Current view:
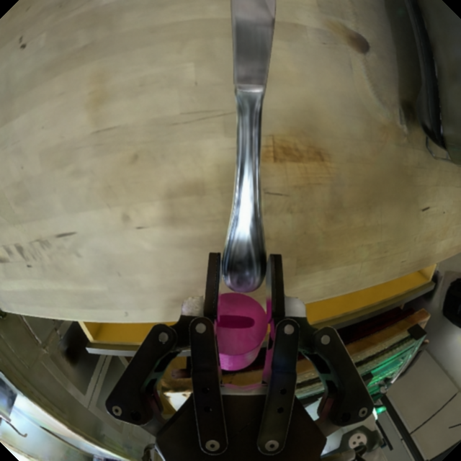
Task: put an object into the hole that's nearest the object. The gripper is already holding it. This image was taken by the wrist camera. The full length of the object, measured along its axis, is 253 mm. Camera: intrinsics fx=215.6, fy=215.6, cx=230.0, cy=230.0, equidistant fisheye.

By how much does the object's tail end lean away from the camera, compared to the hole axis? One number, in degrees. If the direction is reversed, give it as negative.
+13.8
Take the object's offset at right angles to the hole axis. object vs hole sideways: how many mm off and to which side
5.7 mm, right
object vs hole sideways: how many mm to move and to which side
5.7 mm, left
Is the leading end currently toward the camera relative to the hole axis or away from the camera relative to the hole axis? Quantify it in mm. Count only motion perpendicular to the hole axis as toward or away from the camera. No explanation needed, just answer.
Away, 13.5 mm
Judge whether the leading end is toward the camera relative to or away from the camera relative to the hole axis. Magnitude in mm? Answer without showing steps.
Away, 13.5 mm
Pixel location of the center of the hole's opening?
(232, 321)
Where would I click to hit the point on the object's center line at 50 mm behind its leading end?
(246, 225)
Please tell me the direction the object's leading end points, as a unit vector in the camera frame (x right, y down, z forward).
[-0.01, 0.89, 0.46]
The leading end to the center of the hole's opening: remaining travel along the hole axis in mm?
21.4 mm
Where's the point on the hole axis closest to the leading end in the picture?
(233, 308)
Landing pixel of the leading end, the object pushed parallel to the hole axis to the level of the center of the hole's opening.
(241, 306)
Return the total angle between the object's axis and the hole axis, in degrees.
13.9°
